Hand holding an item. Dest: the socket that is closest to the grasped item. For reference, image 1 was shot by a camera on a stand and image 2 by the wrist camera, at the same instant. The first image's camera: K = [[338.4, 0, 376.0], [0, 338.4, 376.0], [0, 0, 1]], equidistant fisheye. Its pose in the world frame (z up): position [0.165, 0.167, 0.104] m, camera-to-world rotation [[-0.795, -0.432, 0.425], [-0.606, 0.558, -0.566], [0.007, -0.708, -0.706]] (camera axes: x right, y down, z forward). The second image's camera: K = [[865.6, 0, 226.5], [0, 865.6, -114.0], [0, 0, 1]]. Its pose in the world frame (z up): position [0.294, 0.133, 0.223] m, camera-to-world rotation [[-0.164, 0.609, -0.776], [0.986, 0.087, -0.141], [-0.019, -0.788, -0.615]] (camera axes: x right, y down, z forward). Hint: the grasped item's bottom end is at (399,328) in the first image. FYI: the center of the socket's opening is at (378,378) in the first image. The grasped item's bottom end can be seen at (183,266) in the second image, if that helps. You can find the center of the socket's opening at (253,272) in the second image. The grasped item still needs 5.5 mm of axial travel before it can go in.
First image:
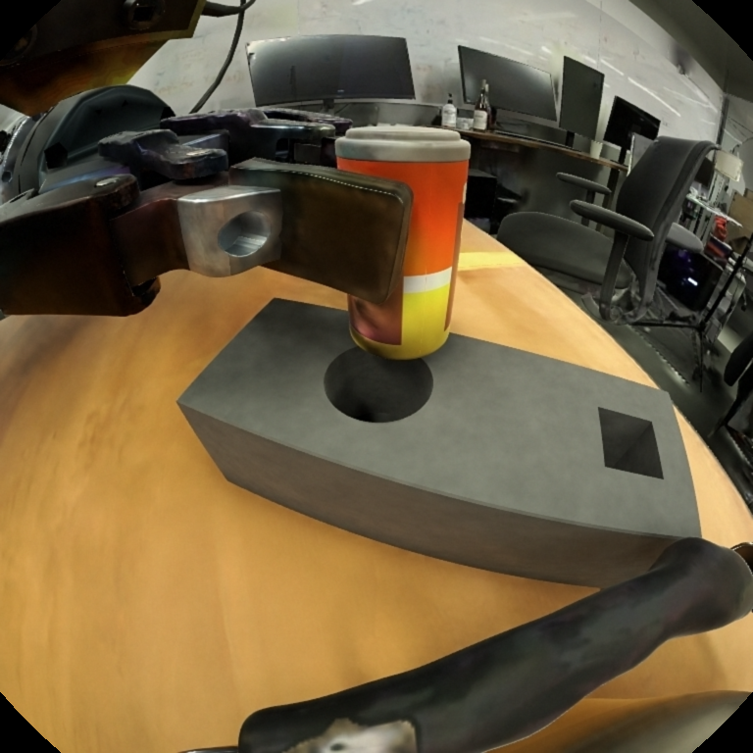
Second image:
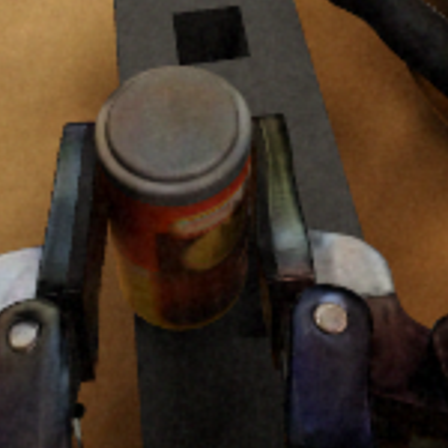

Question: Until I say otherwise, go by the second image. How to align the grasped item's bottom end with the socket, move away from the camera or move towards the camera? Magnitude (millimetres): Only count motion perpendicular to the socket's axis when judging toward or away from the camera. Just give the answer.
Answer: 0.6 mm away
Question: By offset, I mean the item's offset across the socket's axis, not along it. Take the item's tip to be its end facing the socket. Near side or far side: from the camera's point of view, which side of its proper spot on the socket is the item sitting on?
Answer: Near side
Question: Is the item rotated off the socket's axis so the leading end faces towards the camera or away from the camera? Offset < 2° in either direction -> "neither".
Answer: neither
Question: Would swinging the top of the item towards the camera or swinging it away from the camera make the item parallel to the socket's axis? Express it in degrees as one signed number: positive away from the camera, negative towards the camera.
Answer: 1
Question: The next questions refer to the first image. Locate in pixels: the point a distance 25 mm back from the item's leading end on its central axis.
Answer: (401,241)
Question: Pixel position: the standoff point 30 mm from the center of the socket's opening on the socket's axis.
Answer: (380,269)
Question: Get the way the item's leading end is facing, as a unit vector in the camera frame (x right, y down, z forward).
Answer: [0.02, 0.71, 0.71]
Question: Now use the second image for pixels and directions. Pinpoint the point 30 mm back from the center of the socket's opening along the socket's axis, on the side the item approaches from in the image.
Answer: (253,192)
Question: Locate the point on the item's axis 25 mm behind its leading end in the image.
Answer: (178,201)
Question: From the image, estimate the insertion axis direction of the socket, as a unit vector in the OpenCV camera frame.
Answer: [0.02, 0.79, 0.61]
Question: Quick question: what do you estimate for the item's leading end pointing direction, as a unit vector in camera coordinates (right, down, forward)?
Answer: [0.00, 0.78, 0.63]
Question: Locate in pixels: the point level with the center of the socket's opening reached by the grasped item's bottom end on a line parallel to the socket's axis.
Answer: (184,279)
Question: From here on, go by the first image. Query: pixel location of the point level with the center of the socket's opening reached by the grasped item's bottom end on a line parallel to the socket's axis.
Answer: (398,343)
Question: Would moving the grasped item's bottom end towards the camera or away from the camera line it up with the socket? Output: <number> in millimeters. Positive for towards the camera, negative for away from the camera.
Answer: 13.9
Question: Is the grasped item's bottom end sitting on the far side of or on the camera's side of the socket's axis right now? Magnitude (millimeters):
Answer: 13.9 mm to the far side
